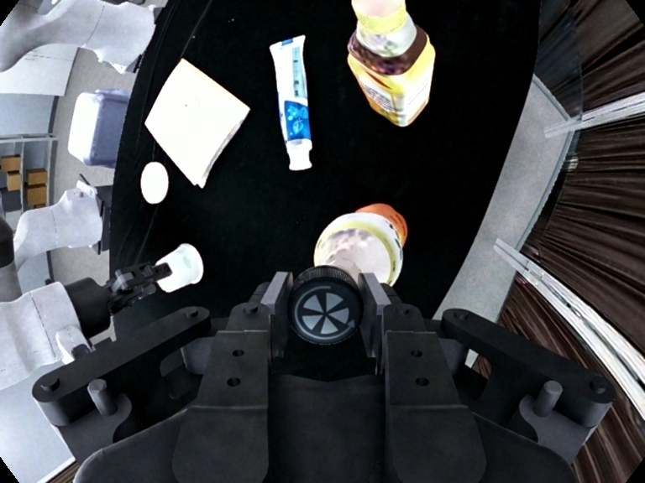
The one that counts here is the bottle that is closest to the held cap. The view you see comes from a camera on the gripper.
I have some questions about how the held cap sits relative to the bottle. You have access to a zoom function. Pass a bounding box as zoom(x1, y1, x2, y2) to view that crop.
zoom(250, 200, 380, 330)
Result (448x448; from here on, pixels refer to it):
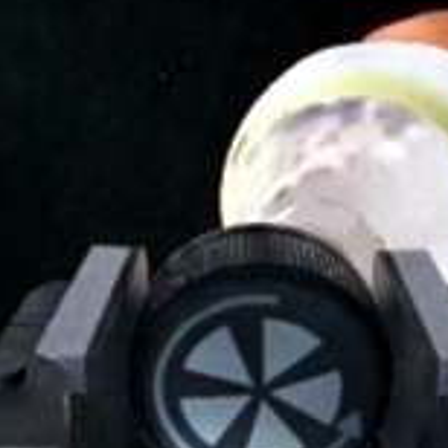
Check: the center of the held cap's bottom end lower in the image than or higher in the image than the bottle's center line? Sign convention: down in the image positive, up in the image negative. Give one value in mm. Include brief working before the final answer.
Leading end at (258, 335), bottle at (298, 292)
Gap along the axis ≈ 28.8 mm
Pushed straight on, it lands at (314, 264)
Its miss has a component of 29.8 px up in the image
Scale that way ≈ 5.76 px/mm
Offset = 29.8 / 5.76 = 5.2 mm
Final answer: -5.2
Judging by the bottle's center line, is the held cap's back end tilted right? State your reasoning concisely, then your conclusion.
Leading end at (258, 335)
10 mm back along its center line: (259, 369)
If it were straight, that would be at (233, 367)
The difference has a component of 25.5 px right
At about 7.87 px/mm, that's 25.5 / 7.87 = 3.2 mm
Its back end leans asin(3.2 / 10) = 19° that way, so its leading end points left
Final answer: Yes
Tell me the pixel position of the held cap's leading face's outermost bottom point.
(258, 437)
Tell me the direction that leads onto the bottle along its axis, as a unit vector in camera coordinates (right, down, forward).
[0.32, -0.20, 0.93]
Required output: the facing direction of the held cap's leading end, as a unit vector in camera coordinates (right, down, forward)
[0.00, -0.21, 0.98]
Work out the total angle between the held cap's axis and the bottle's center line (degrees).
19 degrees
